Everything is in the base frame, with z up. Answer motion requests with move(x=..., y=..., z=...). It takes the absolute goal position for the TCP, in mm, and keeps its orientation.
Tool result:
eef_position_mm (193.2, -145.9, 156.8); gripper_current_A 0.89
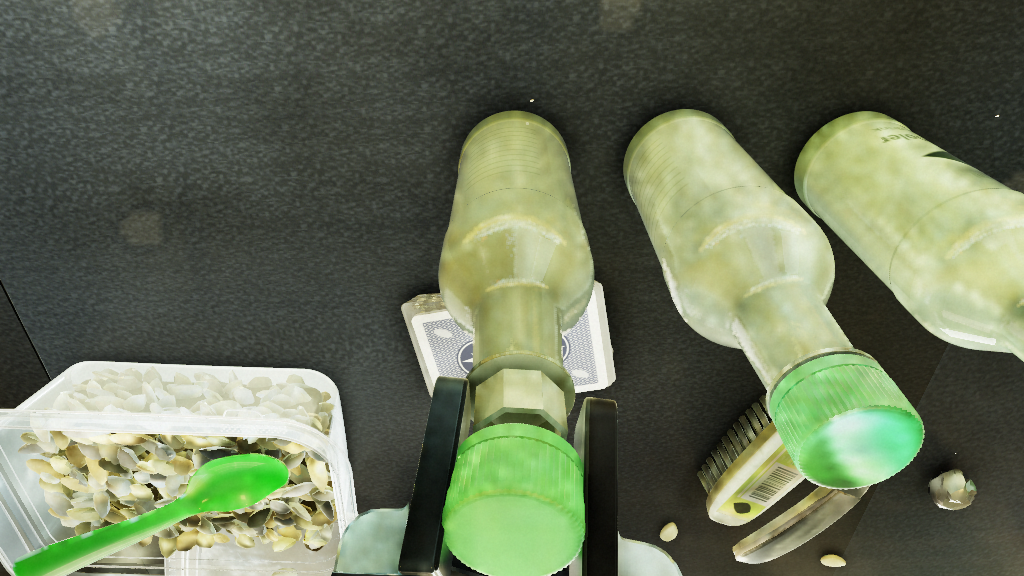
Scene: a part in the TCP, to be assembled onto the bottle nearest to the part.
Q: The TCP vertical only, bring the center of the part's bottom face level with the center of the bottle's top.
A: move(x=193.2, y=-145.9, z=149.0)
